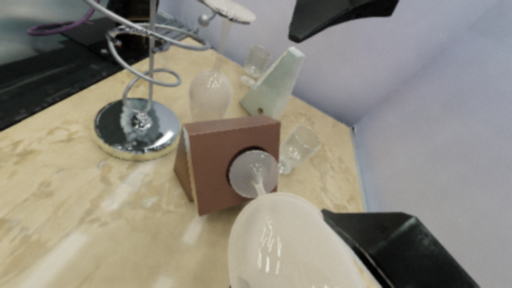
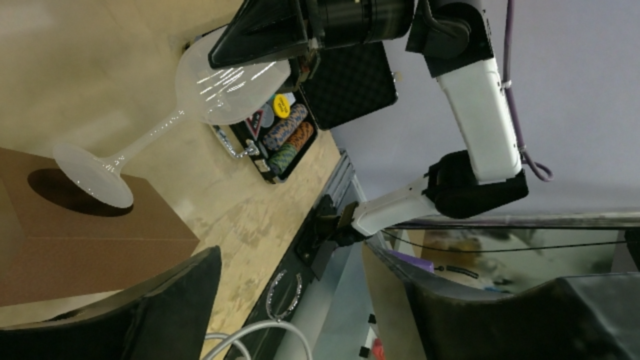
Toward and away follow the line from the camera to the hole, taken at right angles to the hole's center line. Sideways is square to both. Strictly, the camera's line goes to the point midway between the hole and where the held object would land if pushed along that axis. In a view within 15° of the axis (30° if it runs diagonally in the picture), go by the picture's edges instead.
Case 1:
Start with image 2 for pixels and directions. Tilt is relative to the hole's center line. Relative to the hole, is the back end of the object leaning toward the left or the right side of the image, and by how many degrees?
Toward the right side, 20 degrees
